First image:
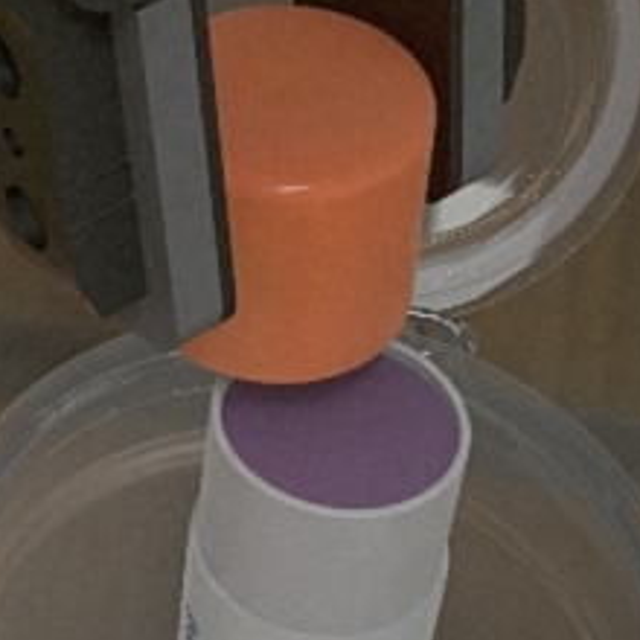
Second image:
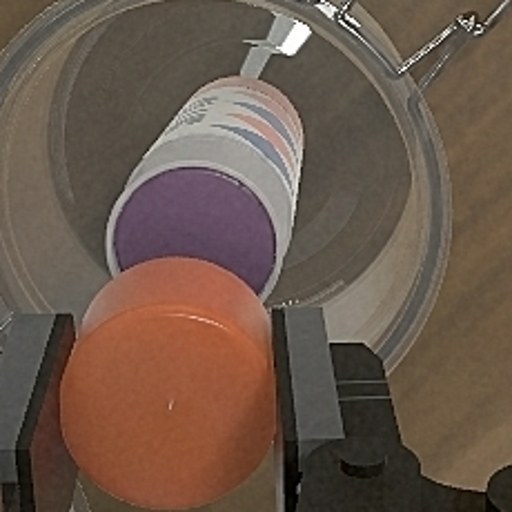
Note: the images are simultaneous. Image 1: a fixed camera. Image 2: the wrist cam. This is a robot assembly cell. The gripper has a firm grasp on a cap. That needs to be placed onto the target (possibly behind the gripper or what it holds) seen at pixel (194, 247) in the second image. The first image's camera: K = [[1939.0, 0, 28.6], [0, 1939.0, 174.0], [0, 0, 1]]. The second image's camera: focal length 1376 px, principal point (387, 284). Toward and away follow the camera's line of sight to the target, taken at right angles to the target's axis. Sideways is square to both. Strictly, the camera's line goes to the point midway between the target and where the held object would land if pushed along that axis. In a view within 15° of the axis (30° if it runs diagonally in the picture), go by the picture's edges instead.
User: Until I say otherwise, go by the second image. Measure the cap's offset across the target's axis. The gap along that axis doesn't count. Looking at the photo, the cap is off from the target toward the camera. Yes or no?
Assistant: No

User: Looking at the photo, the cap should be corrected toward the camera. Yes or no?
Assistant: Yes

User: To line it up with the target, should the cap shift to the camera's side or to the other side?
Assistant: the camera's side

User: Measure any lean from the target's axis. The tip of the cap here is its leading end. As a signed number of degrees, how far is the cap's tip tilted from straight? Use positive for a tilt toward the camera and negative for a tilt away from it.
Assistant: -2°

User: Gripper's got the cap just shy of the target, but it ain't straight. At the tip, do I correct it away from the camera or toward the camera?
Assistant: Toward

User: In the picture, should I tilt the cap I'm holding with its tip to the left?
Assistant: No

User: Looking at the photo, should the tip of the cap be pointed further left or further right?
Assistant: It should be pointed further right.
